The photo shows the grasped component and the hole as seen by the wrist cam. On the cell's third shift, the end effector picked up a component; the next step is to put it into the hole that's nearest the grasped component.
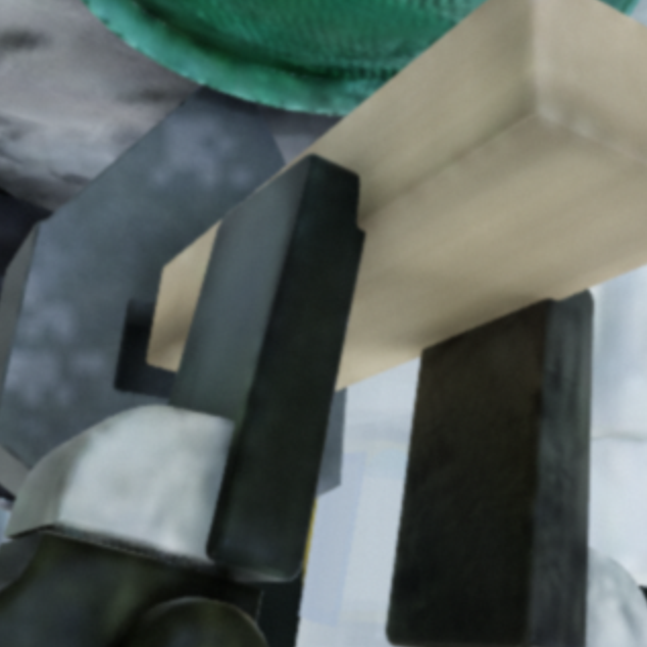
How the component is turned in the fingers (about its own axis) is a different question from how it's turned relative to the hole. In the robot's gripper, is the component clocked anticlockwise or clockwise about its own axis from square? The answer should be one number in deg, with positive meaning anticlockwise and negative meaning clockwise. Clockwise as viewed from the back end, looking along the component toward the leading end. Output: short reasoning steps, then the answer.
Across its leading end, its midline runs from (227, 386) to (240, 289)
Square in the fingers, that would run from (223, 384) to (244, 291)
So it's rolled about 5° anticlockwise
So: +5
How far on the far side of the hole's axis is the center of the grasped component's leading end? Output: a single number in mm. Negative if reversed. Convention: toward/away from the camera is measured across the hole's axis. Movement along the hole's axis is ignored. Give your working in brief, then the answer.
Leading end at (234, 336), hole at (193, 356)
Gap along the axis ≈ 33.5 mm
Pushed straight in, it lands at (163, 372)
Its miss has a component of 34.2 px nearer to the camera
Scale that way ≈ 5.41 px/mm
Offset = 34.2 / 5.41 = 6.3 mm
So: -6.3
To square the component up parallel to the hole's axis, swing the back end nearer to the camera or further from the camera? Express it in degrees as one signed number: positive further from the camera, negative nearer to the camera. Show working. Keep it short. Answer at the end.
If it were straight, the component would be seen about 24° from end-on
It's seen about 31° from end-on
Its back end leans 31 - 24 = 7° further from the camera, so its leading end points nearer to the camera
So: -7
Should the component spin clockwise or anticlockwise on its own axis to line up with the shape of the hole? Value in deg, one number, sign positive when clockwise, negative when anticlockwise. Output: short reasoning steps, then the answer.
Across its leading end, its midline runs from (227, 386) to (240, 289)
Matched to the hole, that would run from (229, 386) to (238, 289)
So it's rolled about 3° clockwise
So: -3
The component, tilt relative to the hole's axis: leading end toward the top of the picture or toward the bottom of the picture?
Down
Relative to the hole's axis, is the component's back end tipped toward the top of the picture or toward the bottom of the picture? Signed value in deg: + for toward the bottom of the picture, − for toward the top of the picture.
-2
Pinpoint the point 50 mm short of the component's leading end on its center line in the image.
(449, 210)
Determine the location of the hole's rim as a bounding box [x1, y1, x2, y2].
[112, 297, 266, 413]
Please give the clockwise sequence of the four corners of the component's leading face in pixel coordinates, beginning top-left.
(162, 265), (313, 311), (304, 405), (143, 364)
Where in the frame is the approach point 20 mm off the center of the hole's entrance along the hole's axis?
(234, 334)
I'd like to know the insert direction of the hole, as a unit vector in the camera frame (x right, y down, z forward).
[-0.44, 0.35, 0.83]
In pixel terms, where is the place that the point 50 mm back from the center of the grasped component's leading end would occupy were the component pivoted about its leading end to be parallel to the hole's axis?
(420, 241)
